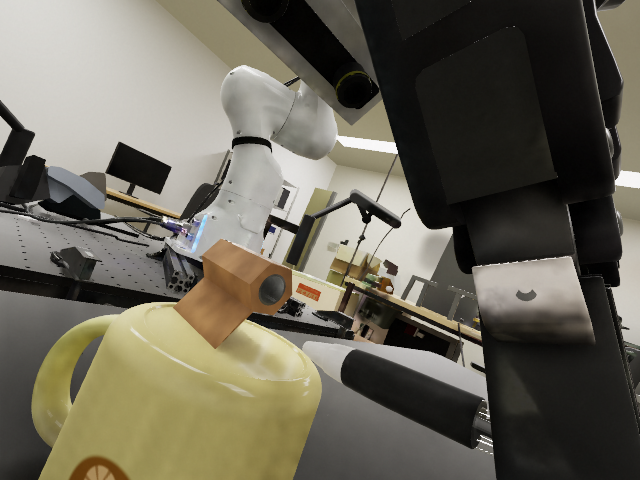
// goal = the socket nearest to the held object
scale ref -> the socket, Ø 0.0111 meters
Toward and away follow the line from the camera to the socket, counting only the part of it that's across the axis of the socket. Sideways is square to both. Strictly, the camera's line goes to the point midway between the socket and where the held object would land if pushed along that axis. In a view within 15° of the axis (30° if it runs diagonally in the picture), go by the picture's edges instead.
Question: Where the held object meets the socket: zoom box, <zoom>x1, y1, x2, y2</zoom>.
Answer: <zoom>180, 190, 450, 460</zoom>
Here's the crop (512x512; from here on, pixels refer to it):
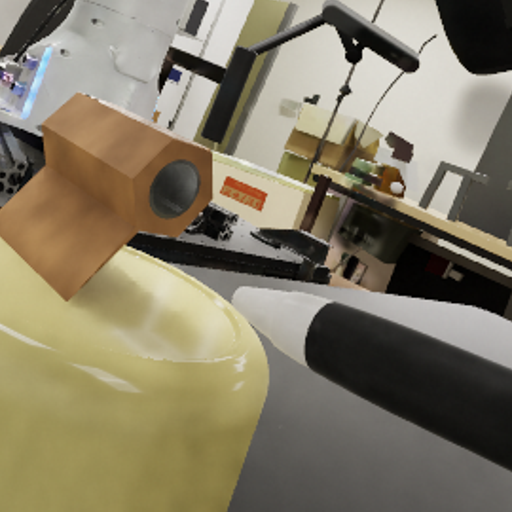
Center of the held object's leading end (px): (239, 297)
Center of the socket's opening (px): (175, 189)
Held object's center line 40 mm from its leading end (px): (459, 395)
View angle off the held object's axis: 50°
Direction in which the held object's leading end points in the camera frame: [-0.73, -0.09, 0.68]

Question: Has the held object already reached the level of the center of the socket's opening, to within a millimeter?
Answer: No
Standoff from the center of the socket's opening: 29.6 mm
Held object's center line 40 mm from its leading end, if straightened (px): (445, 441)
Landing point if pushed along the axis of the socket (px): (143, 231)

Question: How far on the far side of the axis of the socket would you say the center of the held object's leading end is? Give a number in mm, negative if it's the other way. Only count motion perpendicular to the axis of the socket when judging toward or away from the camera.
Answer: -1.0

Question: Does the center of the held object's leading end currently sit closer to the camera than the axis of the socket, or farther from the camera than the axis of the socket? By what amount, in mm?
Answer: Closer, 1.0 mm

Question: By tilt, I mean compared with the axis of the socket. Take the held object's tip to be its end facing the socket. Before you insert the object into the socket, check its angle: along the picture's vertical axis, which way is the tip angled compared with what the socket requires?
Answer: Down

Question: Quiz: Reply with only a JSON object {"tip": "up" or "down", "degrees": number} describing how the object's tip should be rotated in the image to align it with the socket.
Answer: {"tip": "up", "degrees": 8}

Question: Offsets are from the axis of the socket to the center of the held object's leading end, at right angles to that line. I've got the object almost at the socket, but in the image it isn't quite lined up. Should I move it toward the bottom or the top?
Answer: top
